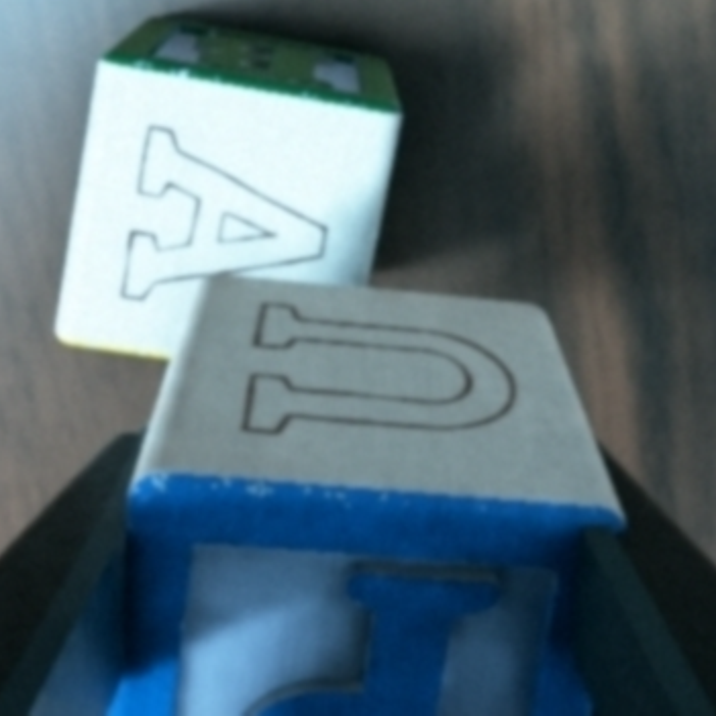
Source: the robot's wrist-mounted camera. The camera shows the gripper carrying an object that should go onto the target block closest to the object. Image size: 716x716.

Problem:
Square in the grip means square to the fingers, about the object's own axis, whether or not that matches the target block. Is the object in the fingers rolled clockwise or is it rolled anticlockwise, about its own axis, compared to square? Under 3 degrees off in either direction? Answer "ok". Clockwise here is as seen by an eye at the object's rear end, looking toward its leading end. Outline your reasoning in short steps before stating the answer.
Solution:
Across its leading end, its midline runs from (180, 428) to (522, 456)
Square in the fingers, that would run from (179, 445) to (524, 440)
So it's rolled about 6° clockwise
Answer: clockwise
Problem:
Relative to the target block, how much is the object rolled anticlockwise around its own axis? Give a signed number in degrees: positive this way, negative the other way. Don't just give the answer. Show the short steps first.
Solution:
Across its leading end, its midline runs from (180, 428) to (522, 456)
Matched to the target block, that would run from (181, 418) to (520, 466)
So it's rolled about 4° anticlockwise
Answer: 4
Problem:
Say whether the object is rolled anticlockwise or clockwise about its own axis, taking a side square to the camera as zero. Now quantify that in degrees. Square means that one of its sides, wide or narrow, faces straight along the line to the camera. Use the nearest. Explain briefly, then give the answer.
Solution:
Across its leading end, its midline runs from (180, 428) to (522, 456)
Square to the camera, that would run from (179, 448) to (524, 436)
So it's rolled about 8° clockwise
Answer: 8 degrees clockwise
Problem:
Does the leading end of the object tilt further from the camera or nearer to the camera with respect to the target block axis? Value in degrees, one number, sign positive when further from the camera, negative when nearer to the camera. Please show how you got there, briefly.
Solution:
Leading end at (354, 442)
30 mm back along its center line: (355, 708)
If it were straight, that would be at (364, 685)
The difference has a component of 23.8 px further from the camera
At about 14.3 px/mm, that's 23.8 / 14.3 = 1.7 mm
Its rear end leans asin(1.7 / 30) = 3° that way, so its leading end points nearer to the camera
Answer: -3
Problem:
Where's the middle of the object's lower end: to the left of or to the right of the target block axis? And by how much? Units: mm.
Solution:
13.8 mm right
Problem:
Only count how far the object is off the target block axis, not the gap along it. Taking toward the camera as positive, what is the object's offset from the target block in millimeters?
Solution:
-12.9 mm
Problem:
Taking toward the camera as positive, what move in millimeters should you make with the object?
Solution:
12.9 mm
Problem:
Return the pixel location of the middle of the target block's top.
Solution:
(227, 227)
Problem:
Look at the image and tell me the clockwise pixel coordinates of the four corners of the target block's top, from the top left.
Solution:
(98, 52), (403, 107), (346, 389), (51, 347)
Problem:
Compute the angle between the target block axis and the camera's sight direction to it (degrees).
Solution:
19
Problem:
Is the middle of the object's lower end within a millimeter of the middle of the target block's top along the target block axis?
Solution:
no
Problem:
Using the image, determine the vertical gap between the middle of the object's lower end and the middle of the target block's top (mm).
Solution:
17.8
